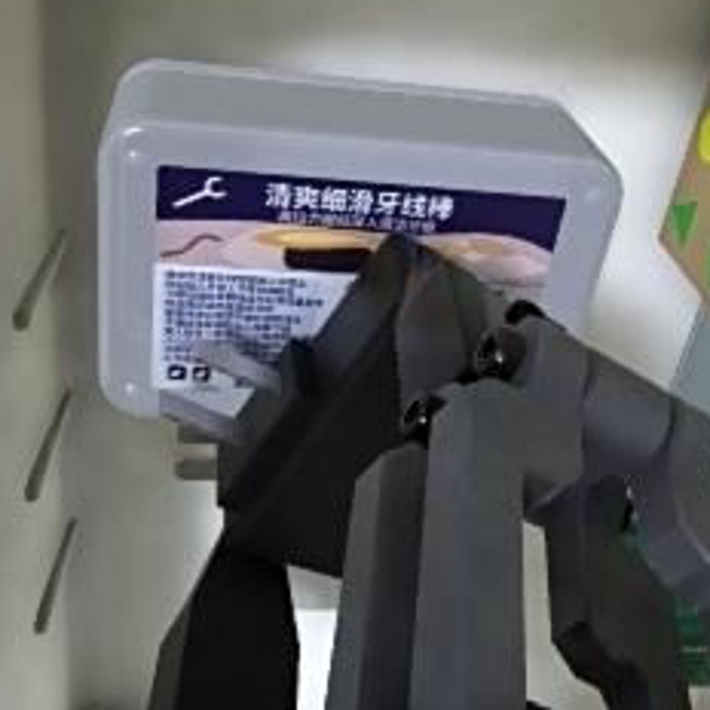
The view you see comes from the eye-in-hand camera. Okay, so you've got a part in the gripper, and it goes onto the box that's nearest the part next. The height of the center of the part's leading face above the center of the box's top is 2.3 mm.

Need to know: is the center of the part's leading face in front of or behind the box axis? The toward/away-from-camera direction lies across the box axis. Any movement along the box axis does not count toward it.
behind

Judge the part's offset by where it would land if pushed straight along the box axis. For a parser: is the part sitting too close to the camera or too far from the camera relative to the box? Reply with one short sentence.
It is too far from the camera.

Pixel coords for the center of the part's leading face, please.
(371, 383)

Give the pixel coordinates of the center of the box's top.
(355, 297)

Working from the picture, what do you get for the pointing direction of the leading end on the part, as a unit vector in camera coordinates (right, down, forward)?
[-0.12, -0.56, 0.82]

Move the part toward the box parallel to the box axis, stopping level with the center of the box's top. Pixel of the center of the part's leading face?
(370, 376)

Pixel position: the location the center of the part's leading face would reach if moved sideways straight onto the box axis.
(356, 304)
